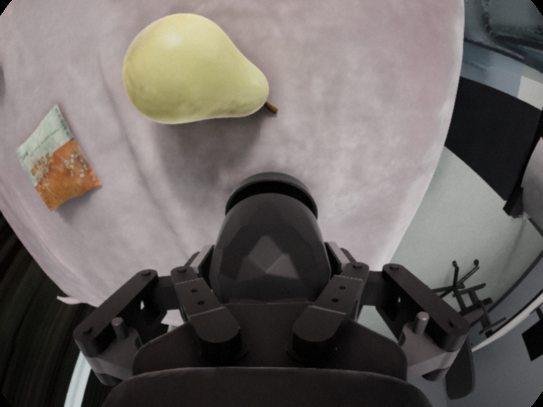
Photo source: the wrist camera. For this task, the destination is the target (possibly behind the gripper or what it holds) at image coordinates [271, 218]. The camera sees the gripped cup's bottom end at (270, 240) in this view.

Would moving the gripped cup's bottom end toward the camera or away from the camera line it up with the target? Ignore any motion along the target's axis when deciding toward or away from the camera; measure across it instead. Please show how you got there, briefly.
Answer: Leading end at (270, 240), target at (271, 218)
Gap along the axis ≈ 34.8 mm
Pushed straight in, it lands at (271, 211)
Its miss has a component of 7.8 px toward the camera
Scale that way ≈ 0.87 px/mm
Offset = 7.8 / 0.87 = 9.0 mm
Final answer: Away
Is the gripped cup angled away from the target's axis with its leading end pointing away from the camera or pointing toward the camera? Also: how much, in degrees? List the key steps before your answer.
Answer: Leading end at (270, 240)
50 mm back along its center line: (270, 286)
If it were straight, that would be at (268, 300)
The difference has a component of 10.9 px toward the camera
At about 0.83 px/mm, that's 10.9 / 0.83 = 13.1 mm
Its rear end leans asin(13.1 / 50) = 15° that way, so its leading end points away from the camera
Final answer: Away, 15°
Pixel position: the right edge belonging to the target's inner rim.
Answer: (315, 220)
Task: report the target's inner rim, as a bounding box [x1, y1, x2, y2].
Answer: [227, 181, 315, 248]
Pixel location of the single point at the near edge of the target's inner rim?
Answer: (272, 181)
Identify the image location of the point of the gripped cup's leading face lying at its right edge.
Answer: (319, 241)
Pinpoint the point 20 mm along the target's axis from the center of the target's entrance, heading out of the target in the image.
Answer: (270, 234)
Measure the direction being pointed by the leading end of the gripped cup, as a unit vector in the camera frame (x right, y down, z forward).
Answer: [0.00, -0.38, 0.92]
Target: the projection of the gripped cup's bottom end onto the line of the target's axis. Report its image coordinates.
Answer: (270, 248)
